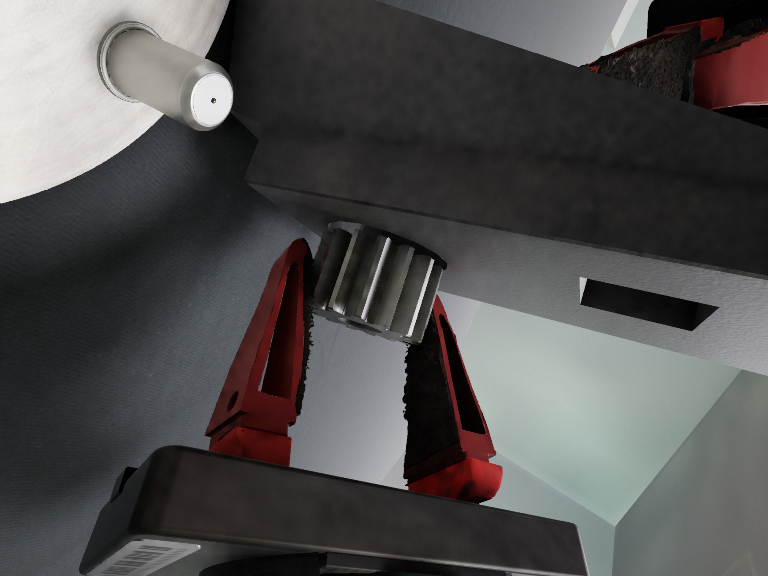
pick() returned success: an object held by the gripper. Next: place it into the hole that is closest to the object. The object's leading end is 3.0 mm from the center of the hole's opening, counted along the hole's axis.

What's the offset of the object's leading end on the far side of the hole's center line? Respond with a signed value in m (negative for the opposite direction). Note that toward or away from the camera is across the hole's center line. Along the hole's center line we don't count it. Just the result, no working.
-0.002

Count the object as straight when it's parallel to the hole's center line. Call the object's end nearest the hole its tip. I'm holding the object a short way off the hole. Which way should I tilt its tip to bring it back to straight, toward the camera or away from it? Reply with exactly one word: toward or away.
toward

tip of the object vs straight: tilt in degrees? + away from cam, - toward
+3°

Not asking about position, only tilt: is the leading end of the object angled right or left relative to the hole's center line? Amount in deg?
1° left

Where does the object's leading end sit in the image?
(383, 254)

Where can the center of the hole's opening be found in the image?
(387, 248)

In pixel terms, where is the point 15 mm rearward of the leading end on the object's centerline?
(369, 296)

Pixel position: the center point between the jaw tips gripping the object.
(371, 272)

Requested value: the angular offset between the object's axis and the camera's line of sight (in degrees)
75

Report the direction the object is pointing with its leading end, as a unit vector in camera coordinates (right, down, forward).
[0.30, -0.93, 0.19]

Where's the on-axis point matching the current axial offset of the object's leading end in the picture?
(384, 256)

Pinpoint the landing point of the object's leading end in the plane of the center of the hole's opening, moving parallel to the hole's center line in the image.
(385, 246)

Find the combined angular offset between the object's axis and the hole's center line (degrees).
3
